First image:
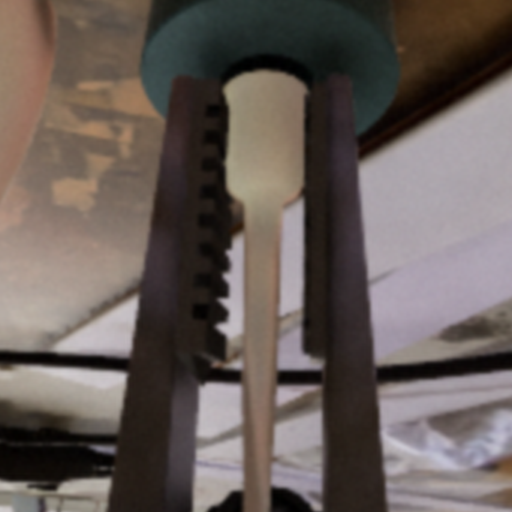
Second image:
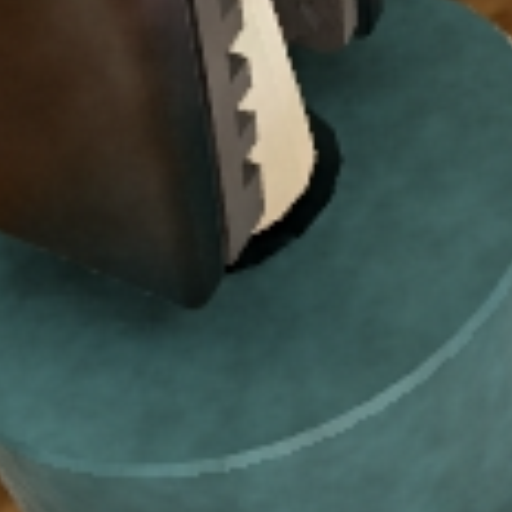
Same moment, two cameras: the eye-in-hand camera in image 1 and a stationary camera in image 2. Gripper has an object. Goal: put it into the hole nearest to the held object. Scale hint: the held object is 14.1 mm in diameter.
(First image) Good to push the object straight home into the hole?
No. Tilt the object's back end 7 degrees toward the camera, pivoting on its leading end. Then push it straight in.
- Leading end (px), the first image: (265, 94)
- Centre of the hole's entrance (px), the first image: (267, 86)
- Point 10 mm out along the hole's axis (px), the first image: (266, 133)
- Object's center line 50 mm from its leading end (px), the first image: (258, 409)
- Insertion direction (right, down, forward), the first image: [0.06, -0.81, 0.58]
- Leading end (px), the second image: (206, 167)
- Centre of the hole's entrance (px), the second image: (220, 185)
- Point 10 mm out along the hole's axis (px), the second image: (169, 66)
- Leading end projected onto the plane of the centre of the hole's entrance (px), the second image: (215, 188)
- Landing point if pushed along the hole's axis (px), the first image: (265, 85)
